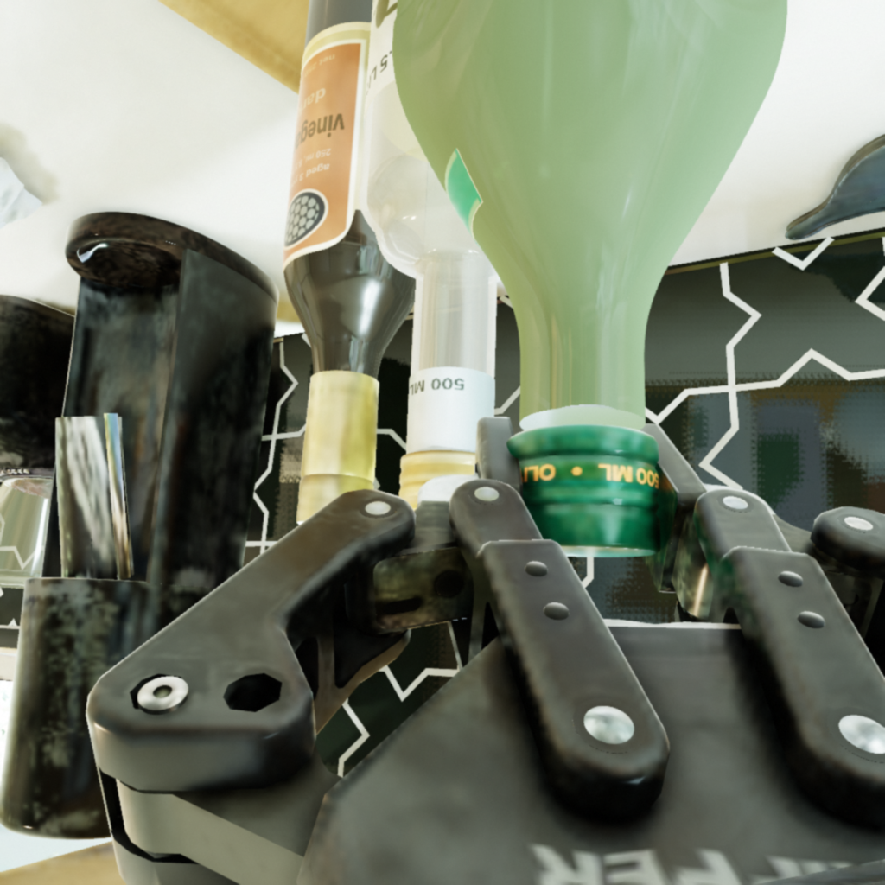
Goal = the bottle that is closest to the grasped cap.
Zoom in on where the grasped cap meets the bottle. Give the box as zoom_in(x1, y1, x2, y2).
zoom_in(470, 360, 720, 610)
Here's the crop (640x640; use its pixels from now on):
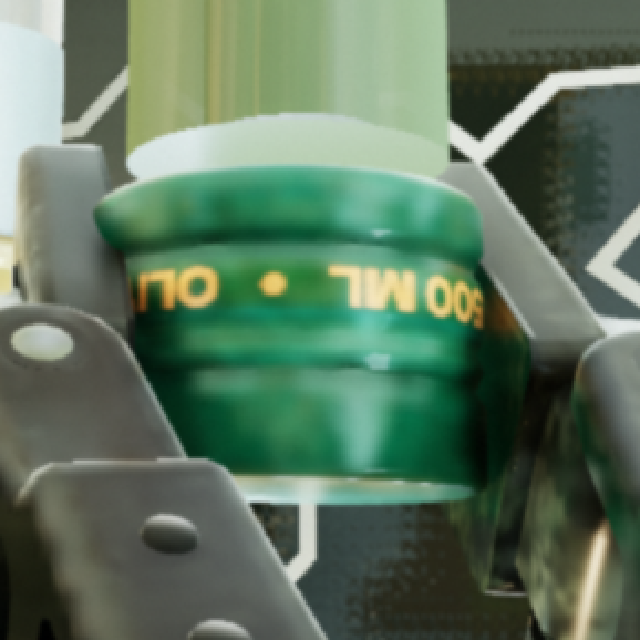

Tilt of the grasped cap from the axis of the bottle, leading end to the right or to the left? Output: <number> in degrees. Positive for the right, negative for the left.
0

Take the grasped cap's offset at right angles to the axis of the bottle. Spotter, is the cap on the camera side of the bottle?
No

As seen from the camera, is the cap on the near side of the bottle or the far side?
far

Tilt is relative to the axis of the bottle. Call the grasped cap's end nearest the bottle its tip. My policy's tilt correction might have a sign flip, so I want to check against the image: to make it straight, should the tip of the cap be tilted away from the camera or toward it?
The tip should be tilted away from the camera.

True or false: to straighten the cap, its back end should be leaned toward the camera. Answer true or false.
true

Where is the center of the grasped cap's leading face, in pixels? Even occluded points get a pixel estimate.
[283, 204]

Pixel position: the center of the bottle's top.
[285, 164]

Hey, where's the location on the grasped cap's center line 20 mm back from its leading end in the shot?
[283, 451]

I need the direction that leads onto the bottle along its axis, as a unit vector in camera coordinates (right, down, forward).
[0.04, -0.97, 0.24]

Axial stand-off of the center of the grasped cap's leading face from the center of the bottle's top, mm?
2.3 mm

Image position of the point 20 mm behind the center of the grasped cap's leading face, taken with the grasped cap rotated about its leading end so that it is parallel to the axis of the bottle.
[284, 450]

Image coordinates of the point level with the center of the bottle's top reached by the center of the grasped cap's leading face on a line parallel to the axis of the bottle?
[283, 177]

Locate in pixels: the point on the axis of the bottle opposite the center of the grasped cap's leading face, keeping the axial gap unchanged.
[286, 192]
